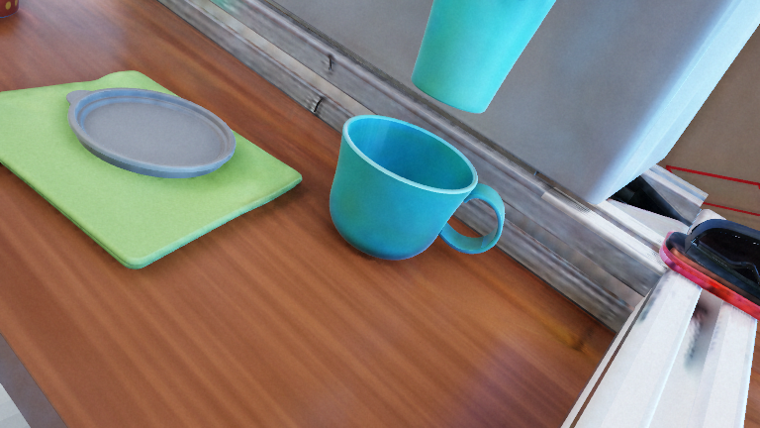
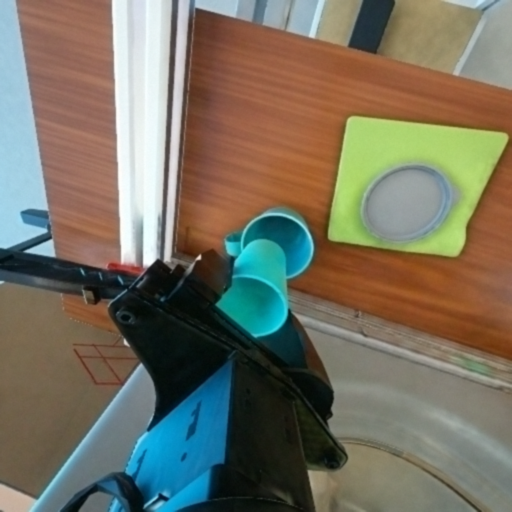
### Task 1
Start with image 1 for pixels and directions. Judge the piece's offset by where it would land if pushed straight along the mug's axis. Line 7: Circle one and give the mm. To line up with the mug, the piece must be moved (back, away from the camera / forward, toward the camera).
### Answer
Back, away from the camera, 6 mm

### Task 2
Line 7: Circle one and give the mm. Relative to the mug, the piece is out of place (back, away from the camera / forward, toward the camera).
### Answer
Forward, toward the camera, 6 mm

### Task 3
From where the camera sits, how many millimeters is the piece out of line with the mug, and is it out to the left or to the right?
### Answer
4 mm, to the right

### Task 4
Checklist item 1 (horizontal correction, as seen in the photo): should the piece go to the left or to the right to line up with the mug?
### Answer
Left

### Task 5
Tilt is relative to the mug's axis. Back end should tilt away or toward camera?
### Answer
toward

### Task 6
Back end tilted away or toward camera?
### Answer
away
